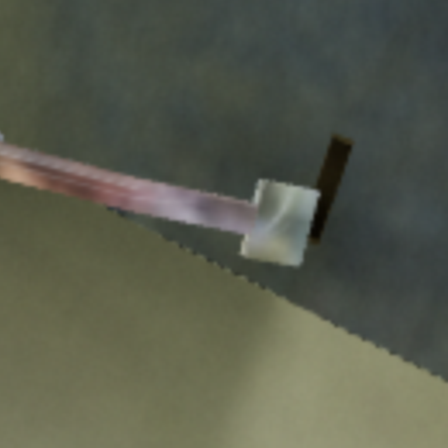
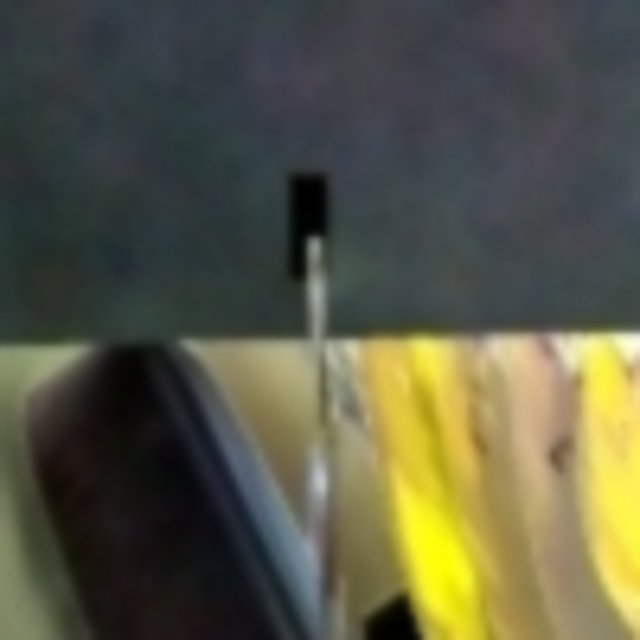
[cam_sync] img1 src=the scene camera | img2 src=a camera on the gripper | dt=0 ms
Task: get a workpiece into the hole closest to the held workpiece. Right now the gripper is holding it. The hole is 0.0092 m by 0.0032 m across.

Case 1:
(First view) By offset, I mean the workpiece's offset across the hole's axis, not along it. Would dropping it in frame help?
No
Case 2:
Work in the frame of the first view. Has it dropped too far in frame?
Yes
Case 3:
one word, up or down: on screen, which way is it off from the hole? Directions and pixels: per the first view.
down
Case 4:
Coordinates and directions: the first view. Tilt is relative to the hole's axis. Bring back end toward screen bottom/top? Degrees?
Toward screen top, 4°
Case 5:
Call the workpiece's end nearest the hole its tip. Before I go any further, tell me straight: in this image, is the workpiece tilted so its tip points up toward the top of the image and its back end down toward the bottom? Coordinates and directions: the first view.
Yes
